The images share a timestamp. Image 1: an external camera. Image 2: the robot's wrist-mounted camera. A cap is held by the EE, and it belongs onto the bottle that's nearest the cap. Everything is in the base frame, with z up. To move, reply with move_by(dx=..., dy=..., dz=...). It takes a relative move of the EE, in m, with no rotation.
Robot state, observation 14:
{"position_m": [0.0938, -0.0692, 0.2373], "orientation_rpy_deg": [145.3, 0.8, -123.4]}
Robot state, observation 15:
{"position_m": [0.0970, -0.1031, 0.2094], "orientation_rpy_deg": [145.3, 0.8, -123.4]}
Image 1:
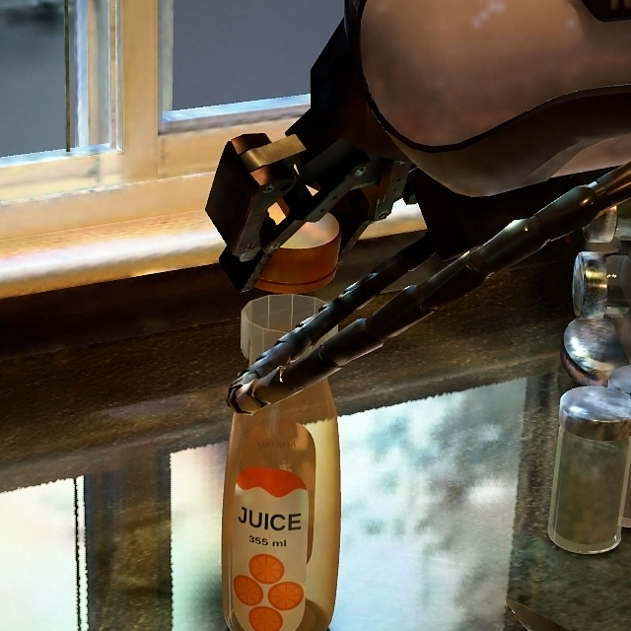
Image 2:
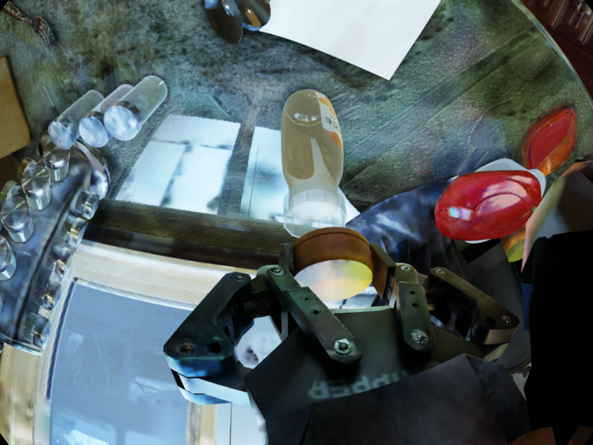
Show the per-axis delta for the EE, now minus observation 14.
[0.0032, -0.0339, -0.0279]
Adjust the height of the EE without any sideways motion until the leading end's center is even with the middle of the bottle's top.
move_by(dx=0.0000, dy=0.0000, dz=-0.0279)
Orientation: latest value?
[145.3, 0.8, -123.4]
